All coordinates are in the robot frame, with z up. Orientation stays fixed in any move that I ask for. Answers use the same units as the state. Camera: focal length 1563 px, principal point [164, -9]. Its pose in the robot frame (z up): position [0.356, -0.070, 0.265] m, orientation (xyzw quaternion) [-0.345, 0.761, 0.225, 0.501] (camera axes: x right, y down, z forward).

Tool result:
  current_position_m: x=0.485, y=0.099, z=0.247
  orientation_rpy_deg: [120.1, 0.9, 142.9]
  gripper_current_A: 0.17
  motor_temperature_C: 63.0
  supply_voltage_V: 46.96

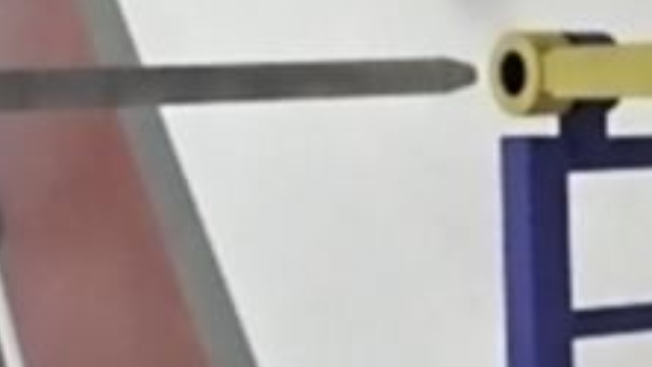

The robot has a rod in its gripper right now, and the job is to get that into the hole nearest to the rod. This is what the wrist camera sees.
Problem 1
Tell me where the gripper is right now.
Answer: x=0.485, y=0.099, z=0.247
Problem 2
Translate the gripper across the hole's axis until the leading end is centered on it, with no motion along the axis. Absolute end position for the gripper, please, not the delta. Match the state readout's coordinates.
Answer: x=0.486, y=0.100, z=0.247
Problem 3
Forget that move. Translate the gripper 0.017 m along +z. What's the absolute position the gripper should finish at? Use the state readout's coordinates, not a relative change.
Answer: x=0.485, y=0.099, z=0.264
